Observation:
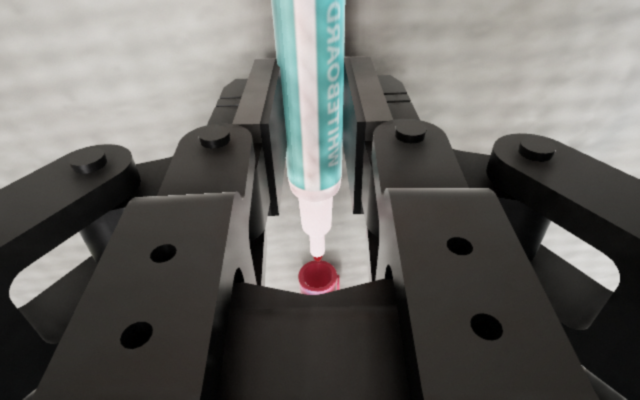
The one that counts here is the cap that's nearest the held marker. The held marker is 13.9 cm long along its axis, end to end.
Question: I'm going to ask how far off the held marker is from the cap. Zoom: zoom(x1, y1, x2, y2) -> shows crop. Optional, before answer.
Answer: zoom(240, 170, 370, 300)
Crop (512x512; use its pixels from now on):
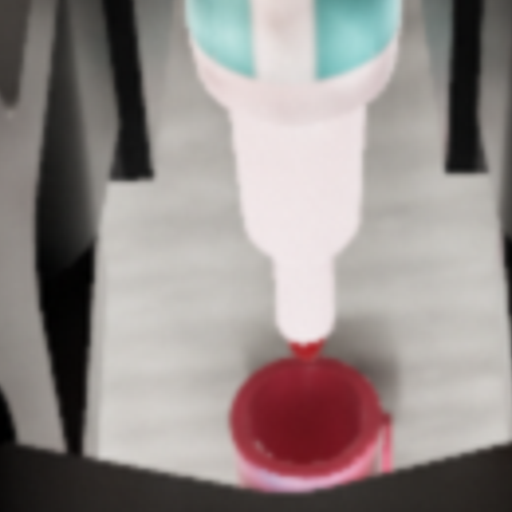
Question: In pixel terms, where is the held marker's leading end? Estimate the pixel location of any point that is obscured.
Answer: (306,353)
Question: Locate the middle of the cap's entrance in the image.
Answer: (305,413)
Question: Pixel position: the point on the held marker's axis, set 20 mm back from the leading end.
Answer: (301,208)
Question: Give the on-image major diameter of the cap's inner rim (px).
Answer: 115
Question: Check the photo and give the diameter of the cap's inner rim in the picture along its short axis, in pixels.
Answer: 93
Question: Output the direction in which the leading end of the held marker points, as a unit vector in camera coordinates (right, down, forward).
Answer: [0.02, 0.73, 0.69]
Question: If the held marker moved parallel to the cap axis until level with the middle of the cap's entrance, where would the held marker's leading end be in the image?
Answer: (310,426)
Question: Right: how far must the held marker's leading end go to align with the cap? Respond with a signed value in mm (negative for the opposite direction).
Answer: 0
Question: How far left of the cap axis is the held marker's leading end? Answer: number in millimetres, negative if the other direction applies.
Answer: 0
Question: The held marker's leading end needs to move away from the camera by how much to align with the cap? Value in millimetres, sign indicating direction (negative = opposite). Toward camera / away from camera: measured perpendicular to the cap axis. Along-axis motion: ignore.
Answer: 2
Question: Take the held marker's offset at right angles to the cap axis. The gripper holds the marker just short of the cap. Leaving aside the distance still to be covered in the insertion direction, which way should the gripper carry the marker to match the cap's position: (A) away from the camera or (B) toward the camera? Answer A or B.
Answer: A
